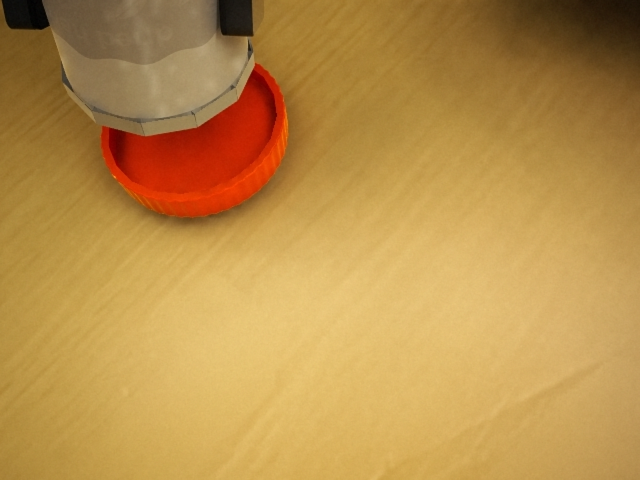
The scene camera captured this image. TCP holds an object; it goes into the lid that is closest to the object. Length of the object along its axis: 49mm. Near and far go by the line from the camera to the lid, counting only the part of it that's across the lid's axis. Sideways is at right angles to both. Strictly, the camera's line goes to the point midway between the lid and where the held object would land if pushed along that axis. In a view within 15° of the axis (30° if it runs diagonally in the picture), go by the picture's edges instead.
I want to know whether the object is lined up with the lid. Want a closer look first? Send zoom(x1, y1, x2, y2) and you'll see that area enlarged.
zoom(0, 0, 320, 320)
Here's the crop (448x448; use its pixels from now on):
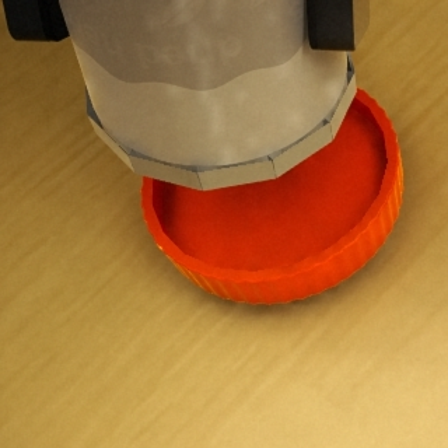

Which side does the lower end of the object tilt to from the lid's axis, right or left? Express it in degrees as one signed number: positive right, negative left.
-8

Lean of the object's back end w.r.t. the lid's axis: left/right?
right

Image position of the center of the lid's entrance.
[268, 168]

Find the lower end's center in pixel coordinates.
[224, 87]

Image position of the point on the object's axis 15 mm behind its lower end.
[206, 18]

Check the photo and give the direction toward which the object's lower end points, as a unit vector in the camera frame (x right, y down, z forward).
[-0.01, 0.50, 0.86]

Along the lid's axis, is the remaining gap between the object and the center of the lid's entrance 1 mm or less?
no

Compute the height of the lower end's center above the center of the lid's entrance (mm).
23.6 mm

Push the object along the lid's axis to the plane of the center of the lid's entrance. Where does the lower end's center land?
[264, 171]
